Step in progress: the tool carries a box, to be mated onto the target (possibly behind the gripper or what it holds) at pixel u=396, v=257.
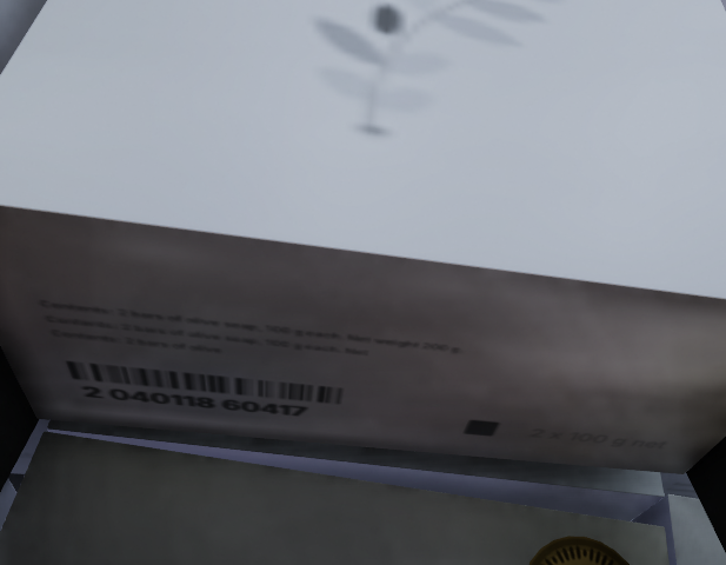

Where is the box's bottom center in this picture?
[395, 241]

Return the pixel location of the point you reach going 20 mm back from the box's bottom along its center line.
[412, 166]

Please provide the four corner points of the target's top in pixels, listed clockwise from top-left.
[179, 64], [607, 155], [666, 499], [43, 430]

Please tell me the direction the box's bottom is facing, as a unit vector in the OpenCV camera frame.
[-0.20, 0.61, 0.77]

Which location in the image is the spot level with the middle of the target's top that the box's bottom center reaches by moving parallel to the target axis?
[391, 256]

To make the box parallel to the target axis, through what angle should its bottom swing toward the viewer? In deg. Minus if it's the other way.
-1.1

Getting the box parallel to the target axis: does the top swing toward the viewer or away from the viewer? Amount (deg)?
1.1 degrees toward

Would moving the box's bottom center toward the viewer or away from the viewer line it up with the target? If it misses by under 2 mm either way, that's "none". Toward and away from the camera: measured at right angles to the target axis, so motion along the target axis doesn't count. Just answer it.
none

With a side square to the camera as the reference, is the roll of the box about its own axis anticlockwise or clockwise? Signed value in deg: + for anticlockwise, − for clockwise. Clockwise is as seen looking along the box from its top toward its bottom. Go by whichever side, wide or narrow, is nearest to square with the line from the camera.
+6.7

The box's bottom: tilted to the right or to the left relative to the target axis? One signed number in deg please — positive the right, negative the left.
+3.6

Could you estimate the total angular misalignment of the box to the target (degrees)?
3.8
